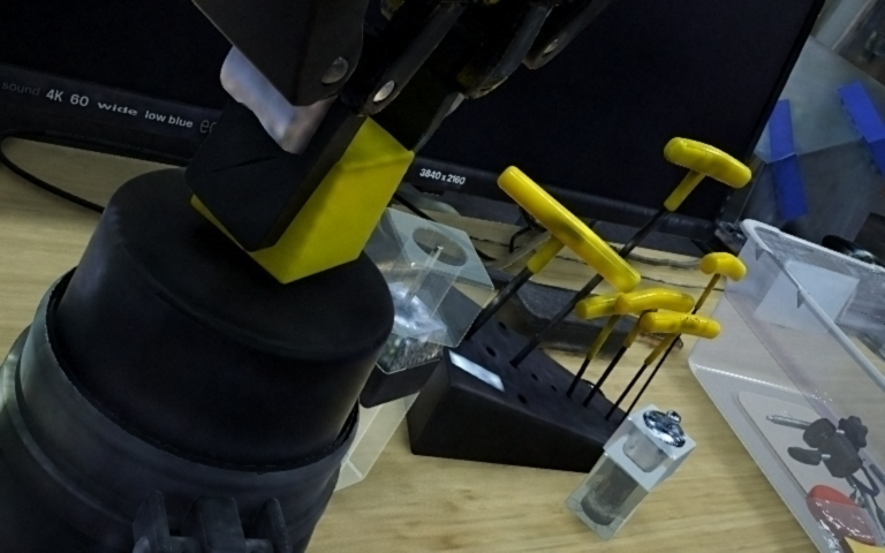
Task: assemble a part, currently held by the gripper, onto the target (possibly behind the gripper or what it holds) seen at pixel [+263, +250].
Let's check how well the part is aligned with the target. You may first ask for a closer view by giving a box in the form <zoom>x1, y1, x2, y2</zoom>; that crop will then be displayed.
<zoom>0, 10, 480, 490</zoom>
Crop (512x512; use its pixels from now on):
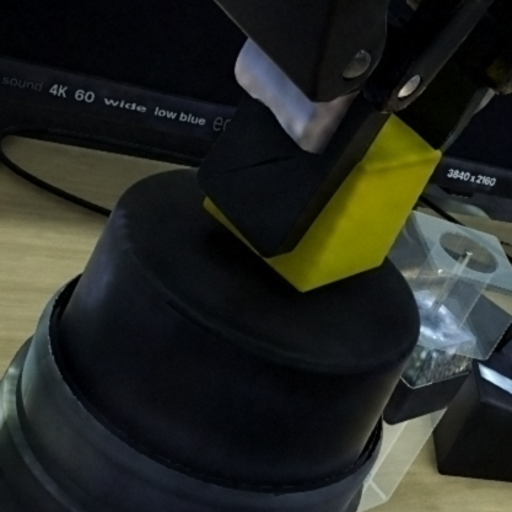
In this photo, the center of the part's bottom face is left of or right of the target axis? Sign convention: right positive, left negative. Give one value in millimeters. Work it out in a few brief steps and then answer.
Lower end at (293, 238), target at (280, 256)
Gap along the axis ≈ 4.9 mm
Pushed straight on, it lands at (283, 257)
Its miss has a component of 3.5 px right
Scale that way ≈ 5.17 px/mm
Offset = 3.5 / 5.17 = 0.7 mm
=> 0.7
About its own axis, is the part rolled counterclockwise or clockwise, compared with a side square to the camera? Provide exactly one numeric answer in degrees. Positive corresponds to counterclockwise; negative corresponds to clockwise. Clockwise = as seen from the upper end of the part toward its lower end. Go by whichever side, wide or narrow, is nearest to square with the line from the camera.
-26
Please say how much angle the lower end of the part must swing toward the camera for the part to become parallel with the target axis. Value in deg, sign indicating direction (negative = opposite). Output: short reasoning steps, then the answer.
Lower end at (293, 238)
10 mm back along its center line: (315, 197)
If it were straight, that would be at (314, 196)
The difference has a component of 0.4 px toward the camera
At about 2.29 px/mm, that's 0.4 / 2.29 = 0.2 mm
Its upper end leans asin(0.2 / 10) = 1° that way, so its lower end points away from the camera
=> 1
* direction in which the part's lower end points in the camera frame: [-0.48, 0.75, 0.45]
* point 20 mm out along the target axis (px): (322, 173)
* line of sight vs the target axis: 60°
